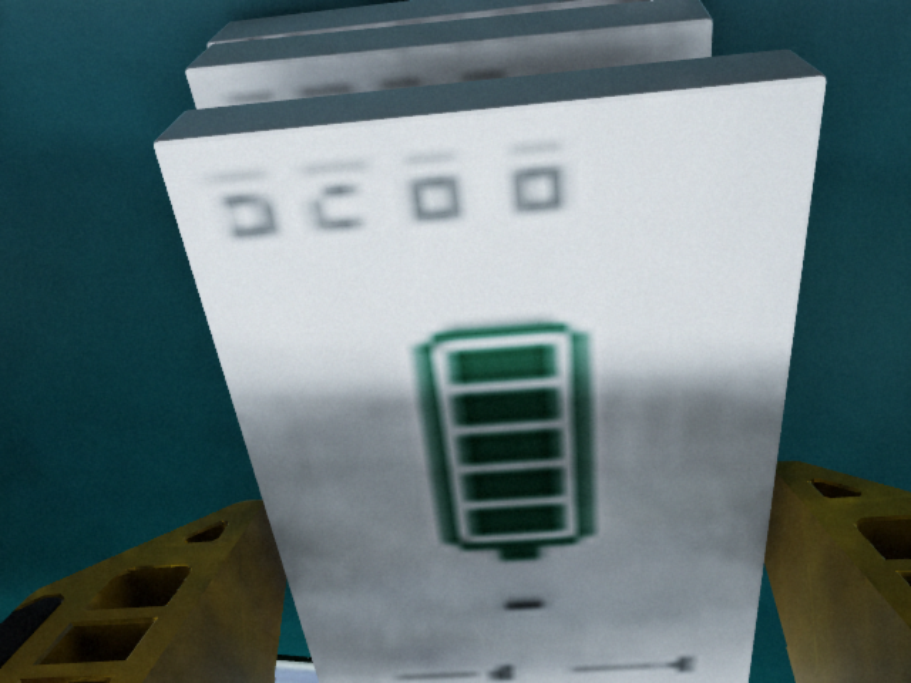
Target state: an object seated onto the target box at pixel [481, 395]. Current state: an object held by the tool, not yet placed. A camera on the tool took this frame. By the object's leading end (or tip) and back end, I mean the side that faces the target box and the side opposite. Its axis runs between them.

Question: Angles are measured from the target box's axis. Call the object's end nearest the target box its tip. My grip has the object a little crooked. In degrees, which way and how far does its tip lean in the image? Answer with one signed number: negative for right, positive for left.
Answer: 3°
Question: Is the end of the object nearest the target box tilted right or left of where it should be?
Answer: left
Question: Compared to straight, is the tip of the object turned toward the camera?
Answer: No
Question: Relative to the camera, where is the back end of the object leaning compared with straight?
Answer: Toward the camera
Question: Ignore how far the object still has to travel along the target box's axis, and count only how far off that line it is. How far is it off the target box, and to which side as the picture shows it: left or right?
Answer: 6.6 mm to the right
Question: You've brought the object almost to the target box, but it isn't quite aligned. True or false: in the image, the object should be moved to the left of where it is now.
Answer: True
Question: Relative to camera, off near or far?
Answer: Near
